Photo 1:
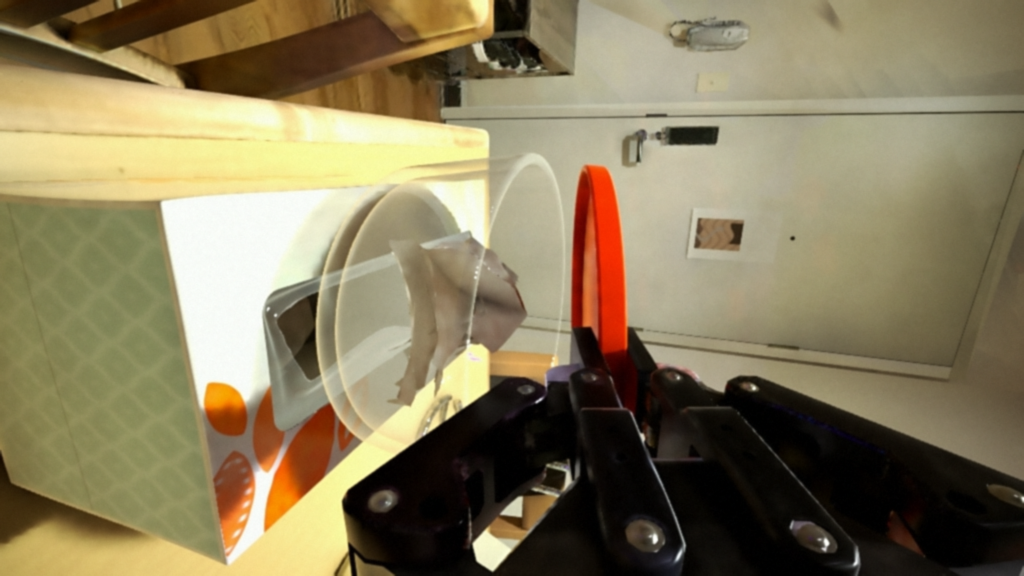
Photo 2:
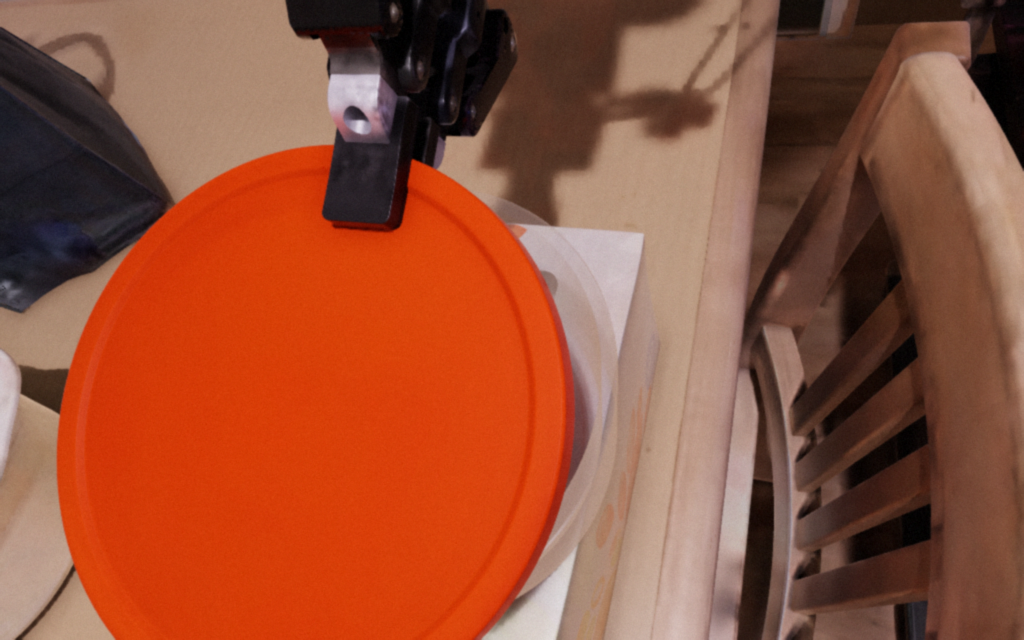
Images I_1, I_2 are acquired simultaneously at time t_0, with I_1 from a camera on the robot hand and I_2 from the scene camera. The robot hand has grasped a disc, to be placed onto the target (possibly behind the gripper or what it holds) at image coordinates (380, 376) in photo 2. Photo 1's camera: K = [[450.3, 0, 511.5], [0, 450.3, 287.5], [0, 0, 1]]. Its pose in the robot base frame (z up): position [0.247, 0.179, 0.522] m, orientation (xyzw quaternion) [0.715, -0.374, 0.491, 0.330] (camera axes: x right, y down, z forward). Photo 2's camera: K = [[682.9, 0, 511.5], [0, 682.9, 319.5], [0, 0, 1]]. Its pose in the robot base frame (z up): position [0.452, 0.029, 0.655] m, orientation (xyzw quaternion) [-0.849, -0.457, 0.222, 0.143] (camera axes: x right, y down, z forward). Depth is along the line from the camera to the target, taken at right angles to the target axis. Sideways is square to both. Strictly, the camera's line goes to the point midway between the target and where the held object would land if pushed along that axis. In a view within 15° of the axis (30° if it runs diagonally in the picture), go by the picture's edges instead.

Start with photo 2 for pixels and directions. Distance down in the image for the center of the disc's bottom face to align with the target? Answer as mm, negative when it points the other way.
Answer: -22.2
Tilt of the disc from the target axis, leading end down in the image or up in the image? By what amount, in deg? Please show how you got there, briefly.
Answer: Leading end at (303,411)
10 mm back along its center line: (283,408)
If it were straight, that would be at (284,399)
The difference has a component of 8.1 px down in the image
At about 3.79 px/mm, that's 8.1 / 3.79 = 2.1 mm
Its tail end leans asin(2.1 / 10) = 12° that way, so its leading end points up in the image
=> Up, 12°
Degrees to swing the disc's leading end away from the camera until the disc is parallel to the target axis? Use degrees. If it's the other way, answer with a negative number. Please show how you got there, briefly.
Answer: Leading end at (303,411)
10 mm back along its center line: (283,408)
If it were straight, that would be at (284,399)
The difference has a component of 3.9 px toward the camera
At about 2.9 px/mm, that's 3.9 / 2.9 = 1.3 mm
Its tail end leans asin(1.3 / 10) = 7° that way, so its leading end points away from the camera
=> -7
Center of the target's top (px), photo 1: (530,320)
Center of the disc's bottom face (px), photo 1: (580,328)
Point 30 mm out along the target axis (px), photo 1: (594,329)
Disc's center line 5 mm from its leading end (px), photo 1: (590,328)
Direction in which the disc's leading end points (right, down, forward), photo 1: [-1.00, 0.00, 0.07]
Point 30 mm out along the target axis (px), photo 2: (337,336)
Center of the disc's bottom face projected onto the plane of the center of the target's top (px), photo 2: (336,432)
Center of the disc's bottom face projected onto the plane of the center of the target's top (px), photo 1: (541,323)
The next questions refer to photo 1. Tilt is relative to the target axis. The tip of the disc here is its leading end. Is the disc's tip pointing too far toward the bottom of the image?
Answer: Yes
